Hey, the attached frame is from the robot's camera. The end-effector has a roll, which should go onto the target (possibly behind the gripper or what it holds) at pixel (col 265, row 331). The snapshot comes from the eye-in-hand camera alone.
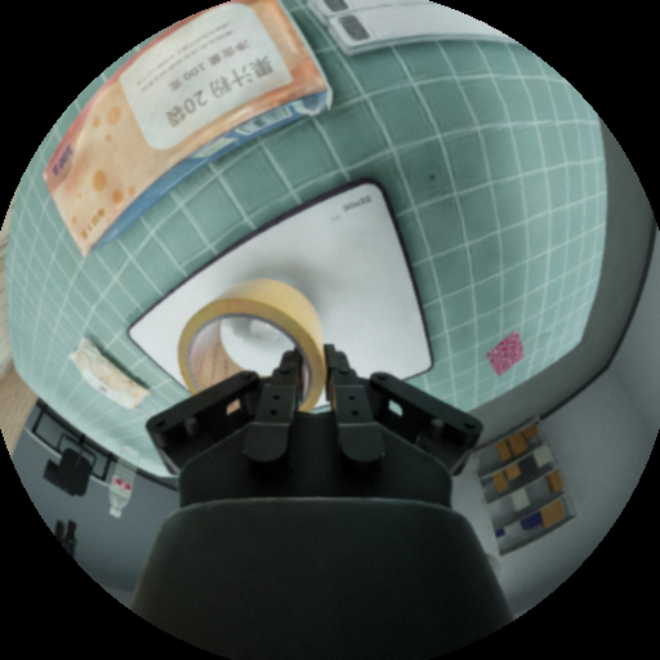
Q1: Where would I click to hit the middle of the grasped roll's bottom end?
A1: (263, 336)

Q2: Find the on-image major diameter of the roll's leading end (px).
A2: 115 px

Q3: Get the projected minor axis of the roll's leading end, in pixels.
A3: 103 px

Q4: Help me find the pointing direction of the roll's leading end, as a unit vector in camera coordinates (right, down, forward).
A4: [-0.06, -0.39, 0.92]

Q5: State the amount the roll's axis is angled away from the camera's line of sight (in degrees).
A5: 28°

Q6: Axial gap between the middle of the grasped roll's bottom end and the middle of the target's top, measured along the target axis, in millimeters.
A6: 14.4 mm

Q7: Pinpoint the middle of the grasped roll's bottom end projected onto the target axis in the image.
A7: (263, 342)

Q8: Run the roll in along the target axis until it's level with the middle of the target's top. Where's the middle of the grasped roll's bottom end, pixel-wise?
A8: (266, 325)

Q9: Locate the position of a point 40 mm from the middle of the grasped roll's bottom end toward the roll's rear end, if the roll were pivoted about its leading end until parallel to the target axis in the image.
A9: (255, 375)

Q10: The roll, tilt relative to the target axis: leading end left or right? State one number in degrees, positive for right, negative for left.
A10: +6

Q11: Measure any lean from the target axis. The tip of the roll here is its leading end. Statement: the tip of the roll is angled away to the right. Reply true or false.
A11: true

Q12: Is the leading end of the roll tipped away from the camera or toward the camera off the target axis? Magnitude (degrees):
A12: away, 15°

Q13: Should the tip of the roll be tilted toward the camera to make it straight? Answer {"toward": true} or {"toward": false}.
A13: {"toward": true}

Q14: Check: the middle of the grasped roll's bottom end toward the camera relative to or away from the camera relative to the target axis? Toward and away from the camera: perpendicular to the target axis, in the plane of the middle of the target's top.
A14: toward

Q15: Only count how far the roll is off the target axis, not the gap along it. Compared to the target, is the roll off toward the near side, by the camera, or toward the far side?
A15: Toward the near side, 6.2 mm.
